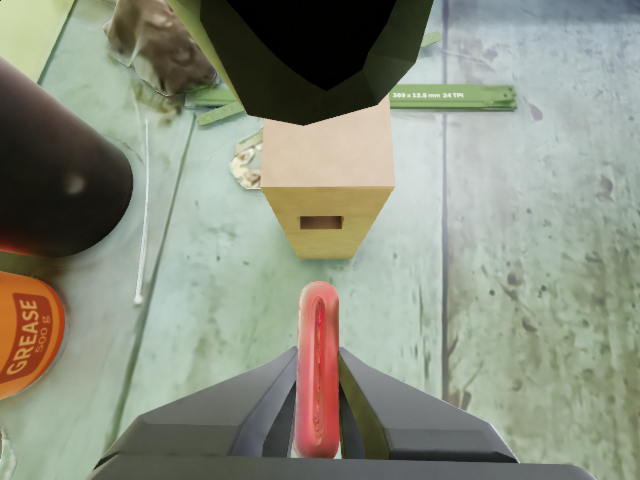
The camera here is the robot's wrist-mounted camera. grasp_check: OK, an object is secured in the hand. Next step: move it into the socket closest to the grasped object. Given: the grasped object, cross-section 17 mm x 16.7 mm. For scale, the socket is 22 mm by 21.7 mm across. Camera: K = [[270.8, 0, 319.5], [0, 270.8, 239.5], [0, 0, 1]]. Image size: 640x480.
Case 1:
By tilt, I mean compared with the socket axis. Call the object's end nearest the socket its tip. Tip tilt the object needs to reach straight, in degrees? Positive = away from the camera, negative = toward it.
-6°
